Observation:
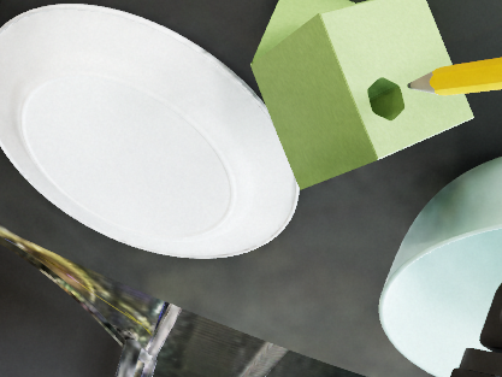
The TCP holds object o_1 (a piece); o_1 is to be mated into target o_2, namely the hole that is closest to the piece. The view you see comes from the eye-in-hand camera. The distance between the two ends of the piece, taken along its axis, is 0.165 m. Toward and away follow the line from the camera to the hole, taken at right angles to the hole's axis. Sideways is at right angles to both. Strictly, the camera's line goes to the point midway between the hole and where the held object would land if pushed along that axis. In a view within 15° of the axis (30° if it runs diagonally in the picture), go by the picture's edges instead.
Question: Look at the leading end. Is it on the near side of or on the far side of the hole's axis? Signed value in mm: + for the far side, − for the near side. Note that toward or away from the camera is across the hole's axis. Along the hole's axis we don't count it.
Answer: -1.7
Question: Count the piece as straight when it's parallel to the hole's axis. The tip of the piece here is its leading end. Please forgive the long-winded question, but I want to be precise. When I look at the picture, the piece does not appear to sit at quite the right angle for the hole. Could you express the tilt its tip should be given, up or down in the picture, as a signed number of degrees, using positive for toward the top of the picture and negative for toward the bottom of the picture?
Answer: -11°
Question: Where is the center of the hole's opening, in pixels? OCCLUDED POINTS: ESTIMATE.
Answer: (386, 98)
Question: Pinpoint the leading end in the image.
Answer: (408, 85)
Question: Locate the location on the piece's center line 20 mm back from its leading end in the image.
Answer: (454, 79)
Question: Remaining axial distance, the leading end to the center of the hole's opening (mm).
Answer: 14.6 mm
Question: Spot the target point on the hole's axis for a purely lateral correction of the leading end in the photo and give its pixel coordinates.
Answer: (413, 85)
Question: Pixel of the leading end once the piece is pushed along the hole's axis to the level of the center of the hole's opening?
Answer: (381, 99)
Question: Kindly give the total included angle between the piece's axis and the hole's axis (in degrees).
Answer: 11
